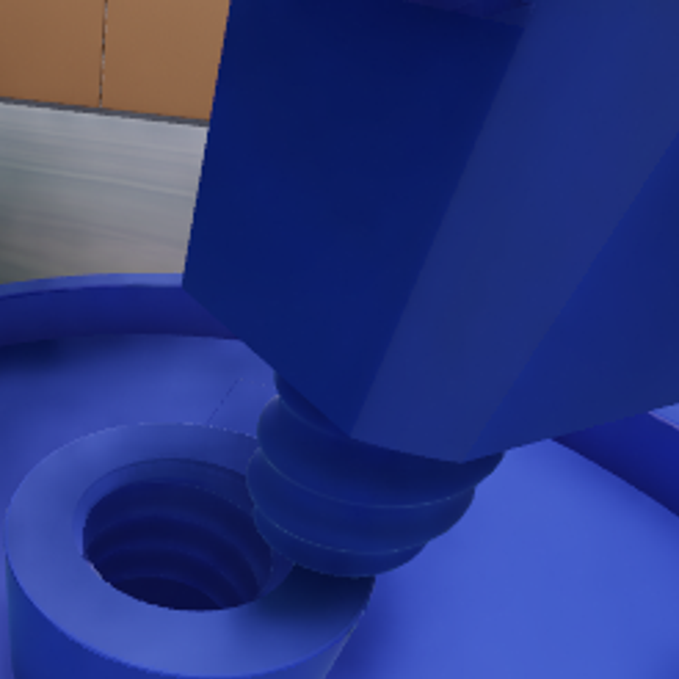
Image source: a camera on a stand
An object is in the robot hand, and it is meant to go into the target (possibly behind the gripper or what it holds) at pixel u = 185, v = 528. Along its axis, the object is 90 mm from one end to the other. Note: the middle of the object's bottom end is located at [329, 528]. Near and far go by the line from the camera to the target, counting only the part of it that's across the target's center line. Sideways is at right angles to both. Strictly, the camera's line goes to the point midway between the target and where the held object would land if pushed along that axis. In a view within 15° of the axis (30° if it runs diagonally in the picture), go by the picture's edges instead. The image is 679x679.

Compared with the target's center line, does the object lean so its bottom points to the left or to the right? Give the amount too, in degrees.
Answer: 1° left

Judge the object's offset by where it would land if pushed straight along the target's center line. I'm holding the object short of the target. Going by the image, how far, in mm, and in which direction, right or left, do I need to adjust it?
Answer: 15 mm, left
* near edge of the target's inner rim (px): [151, 603]
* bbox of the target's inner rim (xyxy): [79, 461, 298, 609]
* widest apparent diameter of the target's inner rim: 221 px
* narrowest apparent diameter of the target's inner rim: 147 px
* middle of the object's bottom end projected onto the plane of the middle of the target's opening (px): [327, 532]
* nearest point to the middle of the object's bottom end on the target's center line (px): [186, 524]
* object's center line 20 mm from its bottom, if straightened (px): [400, 375]
